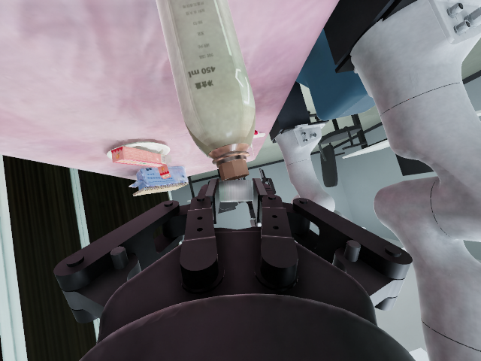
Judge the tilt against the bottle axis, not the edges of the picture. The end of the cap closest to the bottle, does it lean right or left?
It leans right.
